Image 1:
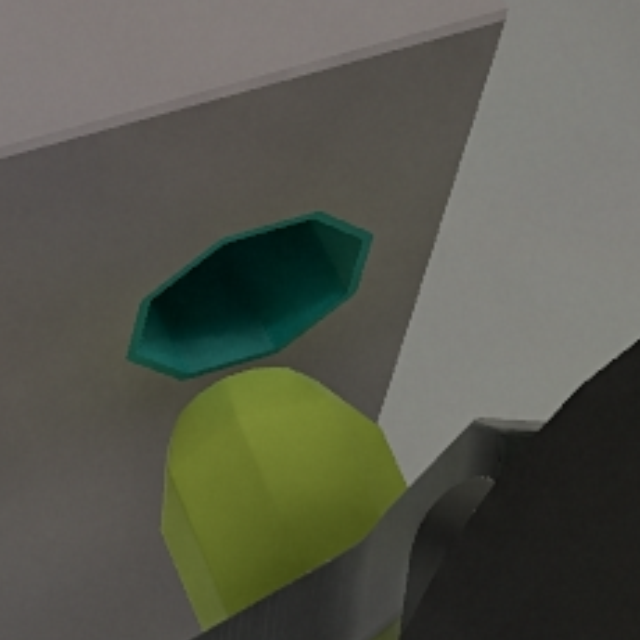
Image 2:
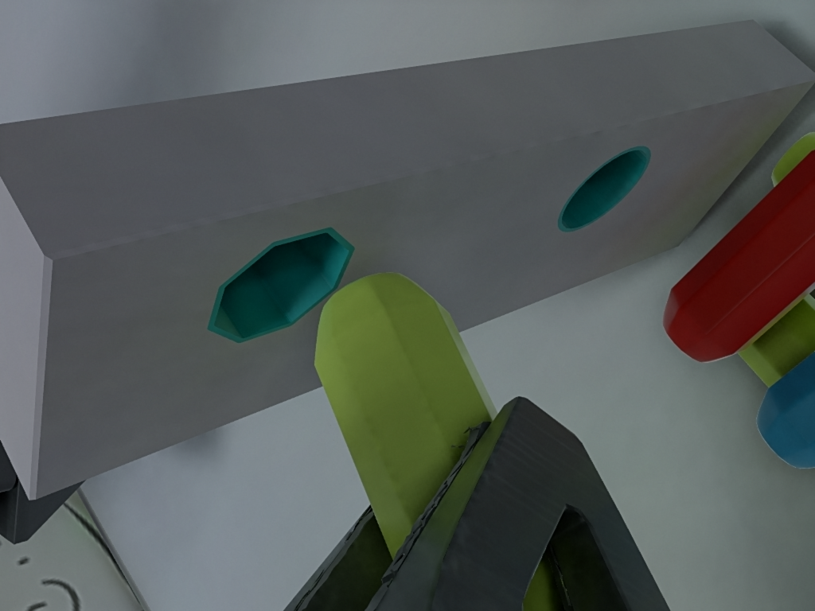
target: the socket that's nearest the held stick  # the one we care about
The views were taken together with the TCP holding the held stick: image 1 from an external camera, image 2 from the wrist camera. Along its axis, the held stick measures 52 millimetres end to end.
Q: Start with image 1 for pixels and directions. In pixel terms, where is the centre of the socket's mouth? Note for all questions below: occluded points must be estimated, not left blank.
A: [250, 296]
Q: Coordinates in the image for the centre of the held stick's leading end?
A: [244, 418]
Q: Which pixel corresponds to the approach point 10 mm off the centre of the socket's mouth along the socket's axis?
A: [299, 394]
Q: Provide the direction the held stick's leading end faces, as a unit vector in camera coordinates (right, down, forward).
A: [-0.32, -0.70, 0.64]
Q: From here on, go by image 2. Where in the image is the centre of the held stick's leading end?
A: [364, 297]
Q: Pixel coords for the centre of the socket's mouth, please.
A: [283, 287]
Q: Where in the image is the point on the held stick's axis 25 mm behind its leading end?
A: [436, 458]
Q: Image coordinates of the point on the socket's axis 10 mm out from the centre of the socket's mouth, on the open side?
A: [321, 343]
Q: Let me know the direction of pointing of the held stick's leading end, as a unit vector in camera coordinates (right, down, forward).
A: [-0.39, -0.84, 0.38]
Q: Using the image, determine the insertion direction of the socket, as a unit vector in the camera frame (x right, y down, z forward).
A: [-0.56, -0.74, 0.38]
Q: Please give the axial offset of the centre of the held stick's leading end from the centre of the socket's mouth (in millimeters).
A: 4.9 mm
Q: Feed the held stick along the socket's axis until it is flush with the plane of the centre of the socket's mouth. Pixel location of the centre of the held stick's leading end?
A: [346, 271]
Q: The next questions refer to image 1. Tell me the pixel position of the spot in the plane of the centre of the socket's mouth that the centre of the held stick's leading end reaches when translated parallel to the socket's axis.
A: [221, 371]
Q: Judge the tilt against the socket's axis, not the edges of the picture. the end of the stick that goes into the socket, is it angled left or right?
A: right
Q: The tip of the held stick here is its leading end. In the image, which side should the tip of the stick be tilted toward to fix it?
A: Left
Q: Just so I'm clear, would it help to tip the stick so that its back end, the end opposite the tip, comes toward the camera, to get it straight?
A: No
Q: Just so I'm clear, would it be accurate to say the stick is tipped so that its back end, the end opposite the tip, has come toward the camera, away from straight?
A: Yes
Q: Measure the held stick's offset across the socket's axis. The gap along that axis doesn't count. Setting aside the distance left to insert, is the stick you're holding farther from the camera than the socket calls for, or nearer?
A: Farther
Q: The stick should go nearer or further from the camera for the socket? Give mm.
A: Nearer, 9.7 mm.
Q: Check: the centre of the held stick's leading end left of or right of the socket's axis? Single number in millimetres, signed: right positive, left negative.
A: -4.9
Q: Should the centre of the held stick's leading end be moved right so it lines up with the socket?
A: yes
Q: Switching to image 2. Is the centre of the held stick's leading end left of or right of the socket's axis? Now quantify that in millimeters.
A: right, 8.3 mm
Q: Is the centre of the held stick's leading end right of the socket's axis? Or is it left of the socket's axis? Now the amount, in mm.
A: right, 8.3 mm
